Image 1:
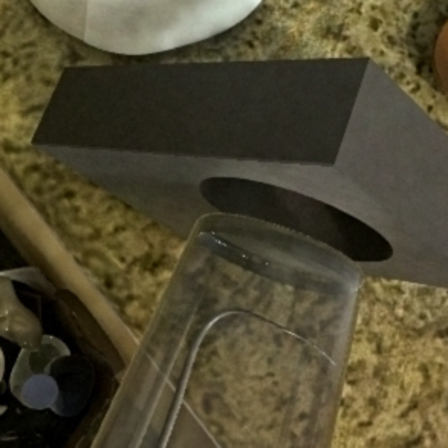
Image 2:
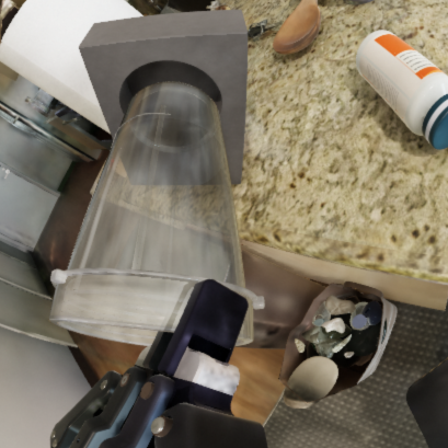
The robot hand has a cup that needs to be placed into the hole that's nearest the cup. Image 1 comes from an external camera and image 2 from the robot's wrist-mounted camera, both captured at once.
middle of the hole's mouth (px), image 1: (293, 221)
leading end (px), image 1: (280, 245)
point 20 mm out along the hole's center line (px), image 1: (277, 267)
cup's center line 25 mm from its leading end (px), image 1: (261, 304)
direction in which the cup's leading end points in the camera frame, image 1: [0.34, -0.88, 0.34]
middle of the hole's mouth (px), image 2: (170, 104)
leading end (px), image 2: (173, 117)
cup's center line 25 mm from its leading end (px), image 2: (170, 140)
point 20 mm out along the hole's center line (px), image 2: (167, 121)
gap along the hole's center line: 10.3 mm
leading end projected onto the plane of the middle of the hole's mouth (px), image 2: (174, 108)
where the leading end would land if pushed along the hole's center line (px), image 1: (288, 222)
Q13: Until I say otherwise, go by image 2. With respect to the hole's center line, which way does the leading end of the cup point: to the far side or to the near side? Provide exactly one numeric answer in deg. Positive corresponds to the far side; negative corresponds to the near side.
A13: 0.5
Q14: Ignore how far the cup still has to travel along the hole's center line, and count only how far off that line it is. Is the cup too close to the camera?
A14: No.
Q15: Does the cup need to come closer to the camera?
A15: Yes.
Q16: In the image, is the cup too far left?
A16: No
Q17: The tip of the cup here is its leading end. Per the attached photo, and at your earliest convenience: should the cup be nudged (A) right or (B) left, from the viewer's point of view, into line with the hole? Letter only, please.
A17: B
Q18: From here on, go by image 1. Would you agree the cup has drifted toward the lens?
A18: No
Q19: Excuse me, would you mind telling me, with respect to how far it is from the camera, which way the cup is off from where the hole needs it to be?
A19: Too far from the camera
